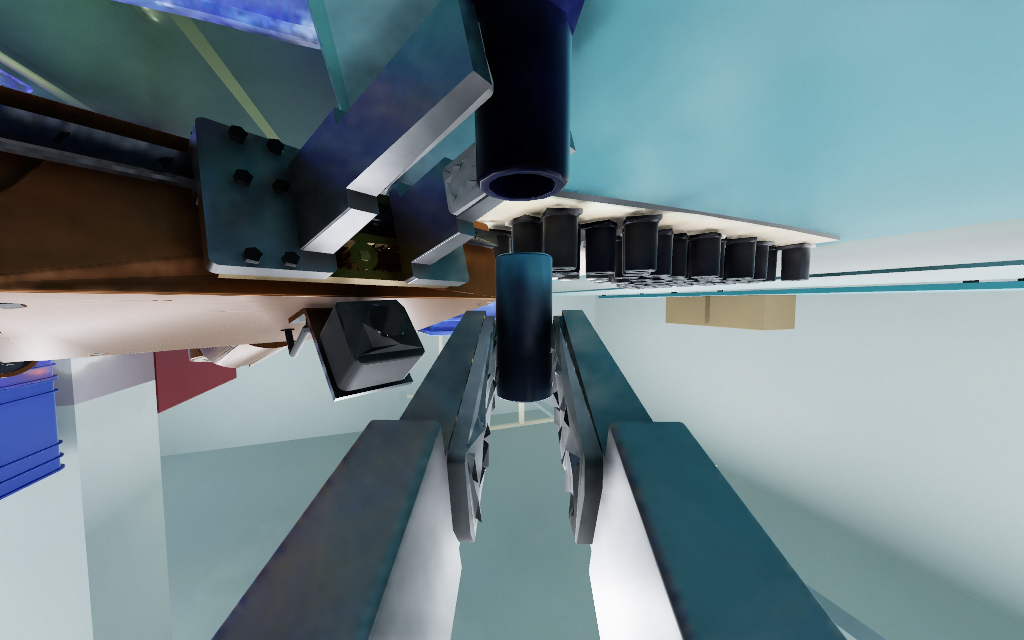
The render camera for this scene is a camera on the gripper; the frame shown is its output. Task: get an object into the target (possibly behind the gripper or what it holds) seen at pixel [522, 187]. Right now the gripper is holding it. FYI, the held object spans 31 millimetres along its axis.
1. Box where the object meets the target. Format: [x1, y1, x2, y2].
[330, 120, 670, 460]
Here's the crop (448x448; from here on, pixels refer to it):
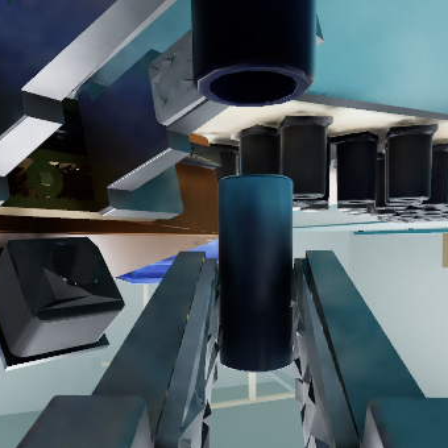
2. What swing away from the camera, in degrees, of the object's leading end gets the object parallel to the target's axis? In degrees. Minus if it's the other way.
-1
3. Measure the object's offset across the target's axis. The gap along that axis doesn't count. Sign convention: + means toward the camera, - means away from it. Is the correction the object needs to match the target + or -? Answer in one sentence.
The correction is +.
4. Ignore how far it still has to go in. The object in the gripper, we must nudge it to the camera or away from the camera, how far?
To the camera, 3 mm.
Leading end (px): [255, 179]
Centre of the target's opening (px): [253, 88]
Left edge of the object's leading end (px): [217, 180]
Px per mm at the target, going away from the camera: 2.3
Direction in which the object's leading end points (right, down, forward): [0.00, -1.00, -0.04]
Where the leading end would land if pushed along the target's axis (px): [255, 96]
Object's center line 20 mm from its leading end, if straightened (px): [255, 298]
